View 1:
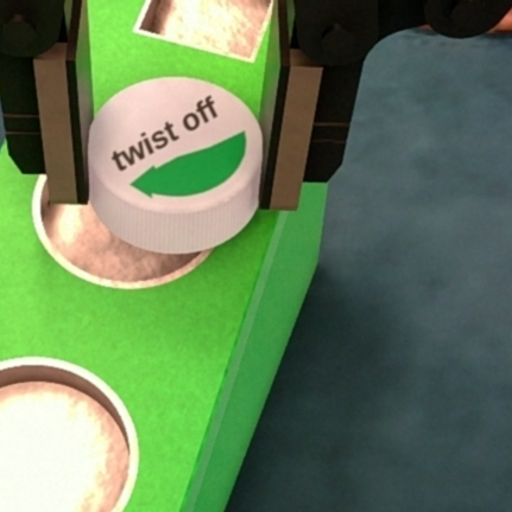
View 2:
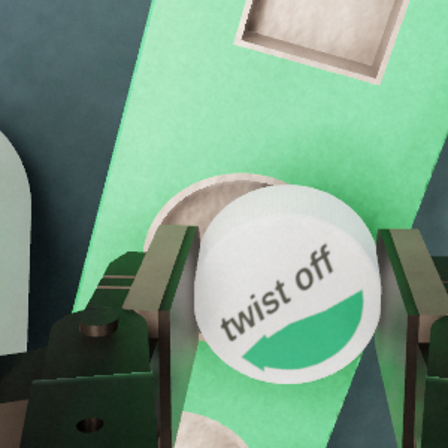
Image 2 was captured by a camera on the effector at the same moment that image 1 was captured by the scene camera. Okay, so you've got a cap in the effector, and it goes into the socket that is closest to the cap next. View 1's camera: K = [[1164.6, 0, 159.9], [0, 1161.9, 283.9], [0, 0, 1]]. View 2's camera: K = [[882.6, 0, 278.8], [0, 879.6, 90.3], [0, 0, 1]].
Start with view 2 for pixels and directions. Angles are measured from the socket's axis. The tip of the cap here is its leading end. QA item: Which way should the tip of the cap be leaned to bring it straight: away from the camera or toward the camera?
The tip should be leaned 4° toward the camera.

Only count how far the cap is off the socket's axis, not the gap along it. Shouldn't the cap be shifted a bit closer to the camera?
No

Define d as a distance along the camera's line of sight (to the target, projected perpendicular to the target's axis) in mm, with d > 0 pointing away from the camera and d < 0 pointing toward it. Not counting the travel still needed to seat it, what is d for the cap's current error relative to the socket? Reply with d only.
-2

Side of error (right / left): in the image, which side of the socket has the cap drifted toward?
Right
